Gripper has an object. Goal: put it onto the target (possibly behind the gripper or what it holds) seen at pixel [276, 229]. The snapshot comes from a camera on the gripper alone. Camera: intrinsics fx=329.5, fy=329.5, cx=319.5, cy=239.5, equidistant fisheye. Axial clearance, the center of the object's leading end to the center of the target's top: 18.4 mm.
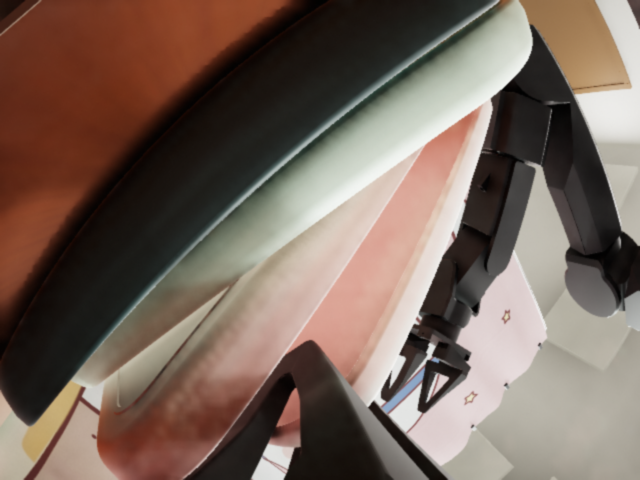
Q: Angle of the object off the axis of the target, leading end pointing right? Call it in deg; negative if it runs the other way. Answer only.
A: -1
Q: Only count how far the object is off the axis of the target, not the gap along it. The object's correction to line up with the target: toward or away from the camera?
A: Toward
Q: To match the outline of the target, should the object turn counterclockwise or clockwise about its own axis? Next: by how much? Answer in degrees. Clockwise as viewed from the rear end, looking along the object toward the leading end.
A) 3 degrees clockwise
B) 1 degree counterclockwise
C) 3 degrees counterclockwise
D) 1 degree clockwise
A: C
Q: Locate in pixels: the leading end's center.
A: (330, 215)
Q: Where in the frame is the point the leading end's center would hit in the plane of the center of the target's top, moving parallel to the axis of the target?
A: (309, 191)
